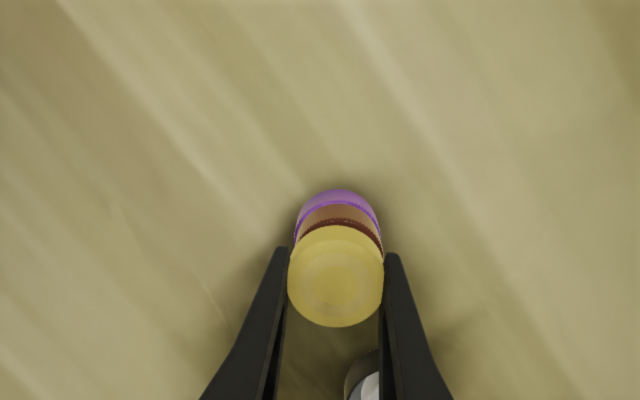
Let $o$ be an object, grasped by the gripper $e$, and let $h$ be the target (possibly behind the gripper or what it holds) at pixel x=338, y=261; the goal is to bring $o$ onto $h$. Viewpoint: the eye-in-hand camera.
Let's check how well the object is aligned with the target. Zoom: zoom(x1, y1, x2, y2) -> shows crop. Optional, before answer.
zoom(240, 140, 440, 340)
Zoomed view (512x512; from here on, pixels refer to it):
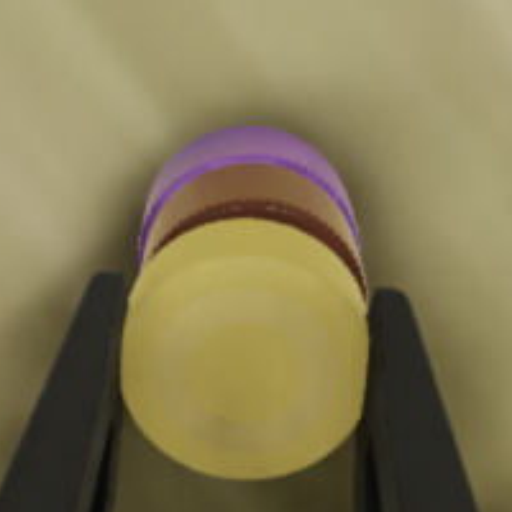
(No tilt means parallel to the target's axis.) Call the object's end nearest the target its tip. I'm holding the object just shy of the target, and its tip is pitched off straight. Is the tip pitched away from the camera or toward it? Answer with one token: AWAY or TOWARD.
TOWARD
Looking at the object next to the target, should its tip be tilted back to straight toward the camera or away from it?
Its tip should be tilted back away from the camera.
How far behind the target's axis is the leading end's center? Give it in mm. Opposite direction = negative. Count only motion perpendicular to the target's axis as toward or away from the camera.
1
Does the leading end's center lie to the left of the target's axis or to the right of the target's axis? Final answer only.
left
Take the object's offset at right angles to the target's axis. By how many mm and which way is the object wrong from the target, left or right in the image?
1 mm left
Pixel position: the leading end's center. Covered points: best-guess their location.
(246, 330)
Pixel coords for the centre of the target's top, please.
(251, 311)
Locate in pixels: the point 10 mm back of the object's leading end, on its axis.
(244, 371)
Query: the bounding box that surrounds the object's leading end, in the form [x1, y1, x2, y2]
[125, 217, 368, 435]
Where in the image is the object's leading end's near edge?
(242, 217)
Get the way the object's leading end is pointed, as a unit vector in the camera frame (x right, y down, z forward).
[0.05, -0.32, 0.95]
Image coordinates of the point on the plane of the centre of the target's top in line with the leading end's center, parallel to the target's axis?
(245, 315)
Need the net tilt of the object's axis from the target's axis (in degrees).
4°
